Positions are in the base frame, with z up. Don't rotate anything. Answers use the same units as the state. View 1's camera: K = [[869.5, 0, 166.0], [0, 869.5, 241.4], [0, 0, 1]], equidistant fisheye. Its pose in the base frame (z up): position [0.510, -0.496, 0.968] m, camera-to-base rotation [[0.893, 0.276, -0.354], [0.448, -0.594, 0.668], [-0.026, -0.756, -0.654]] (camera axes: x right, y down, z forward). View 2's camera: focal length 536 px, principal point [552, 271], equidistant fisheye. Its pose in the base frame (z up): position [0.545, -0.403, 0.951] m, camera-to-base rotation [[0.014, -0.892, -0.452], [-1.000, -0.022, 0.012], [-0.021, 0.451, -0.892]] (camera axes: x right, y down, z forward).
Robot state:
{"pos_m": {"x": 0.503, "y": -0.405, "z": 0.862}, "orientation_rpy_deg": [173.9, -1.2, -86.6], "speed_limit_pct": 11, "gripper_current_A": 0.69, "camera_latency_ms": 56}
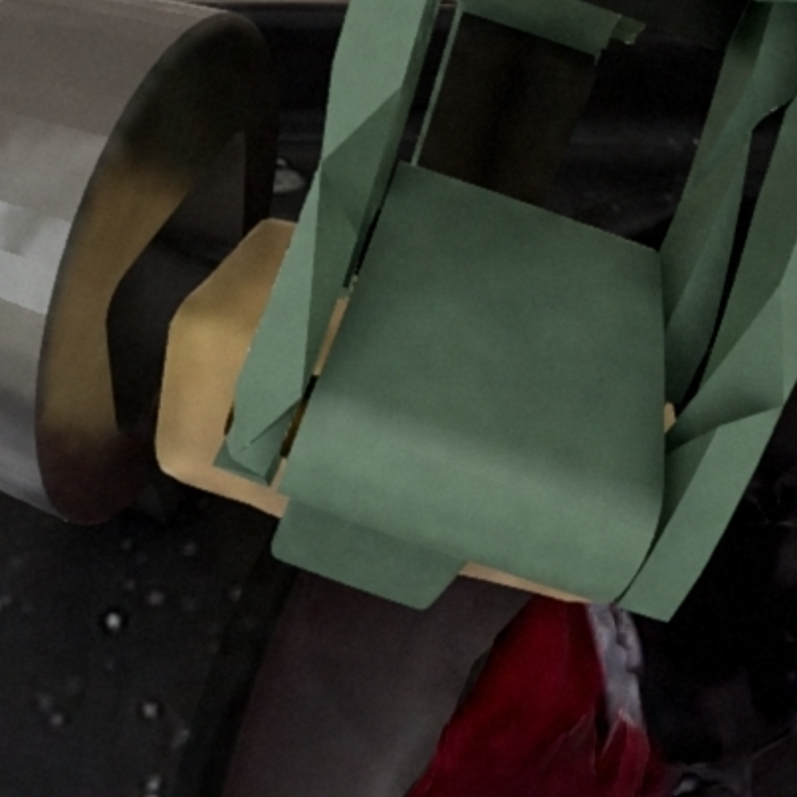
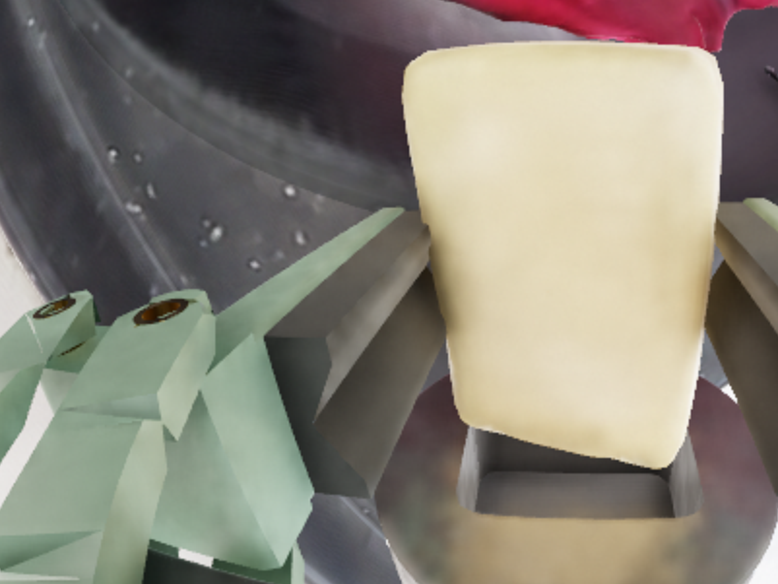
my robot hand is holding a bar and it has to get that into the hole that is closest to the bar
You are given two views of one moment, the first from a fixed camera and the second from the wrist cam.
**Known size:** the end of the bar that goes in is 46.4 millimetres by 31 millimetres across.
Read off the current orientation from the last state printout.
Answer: [173.9, -1.2, -86.6]

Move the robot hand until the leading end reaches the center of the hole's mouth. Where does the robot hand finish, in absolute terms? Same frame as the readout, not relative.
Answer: {"x": 0.499, "y": -0.405, "z": 0.872}
